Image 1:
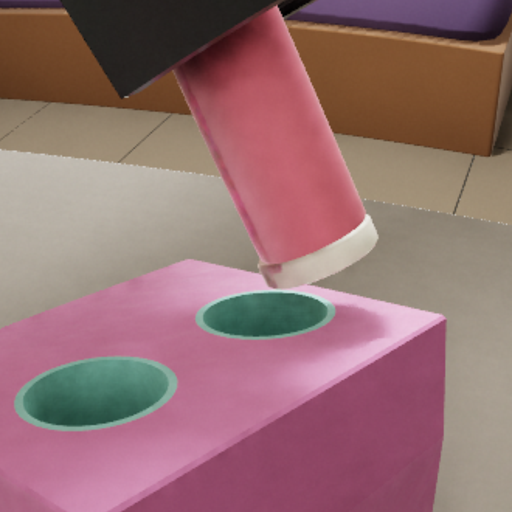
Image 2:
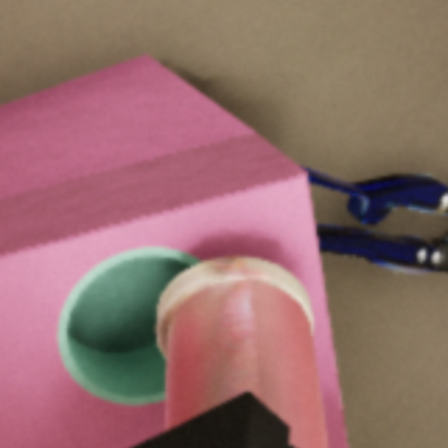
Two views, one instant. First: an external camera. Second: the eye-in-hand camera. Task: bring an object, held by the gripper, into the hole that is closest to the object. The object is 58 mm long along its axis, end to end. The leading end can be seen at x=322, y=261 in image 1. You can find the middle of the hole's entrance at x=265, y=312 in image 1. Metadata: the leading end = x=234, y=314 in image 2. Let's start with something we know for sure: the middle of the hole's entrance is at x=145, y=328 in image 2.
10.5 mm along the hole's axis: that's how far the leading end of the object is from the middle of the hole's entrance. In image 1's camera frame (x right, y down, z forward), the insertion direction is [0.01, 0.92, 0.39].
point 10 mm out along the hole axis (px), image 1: x=261, y=259
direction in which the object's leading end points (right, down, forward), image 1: [0.37, 0.85, 0.38]
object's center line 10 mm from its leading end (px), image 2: x=236, y=362
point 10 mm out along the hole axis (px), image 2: x=161, y=357
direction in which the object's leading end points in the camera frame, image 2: [-0.05, -0.53, 0.84]
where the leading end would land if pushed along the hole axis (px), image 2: x=213, y=286
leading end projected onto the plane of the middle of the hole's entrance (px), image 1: x=324, y=318
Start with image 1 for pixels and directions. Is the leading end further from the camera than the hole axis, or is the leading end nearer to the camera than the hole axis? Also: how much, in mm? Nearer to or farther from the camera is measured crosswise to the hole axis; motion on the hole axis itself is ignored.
5 mm nearer
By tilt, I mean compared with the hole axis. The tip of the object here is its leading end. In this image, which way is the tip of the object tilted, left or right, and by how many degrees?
Right, 21 degrees
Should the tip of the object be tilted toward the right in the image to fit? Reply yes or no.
no
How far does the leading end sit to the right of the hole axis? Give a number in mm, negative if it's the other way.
11
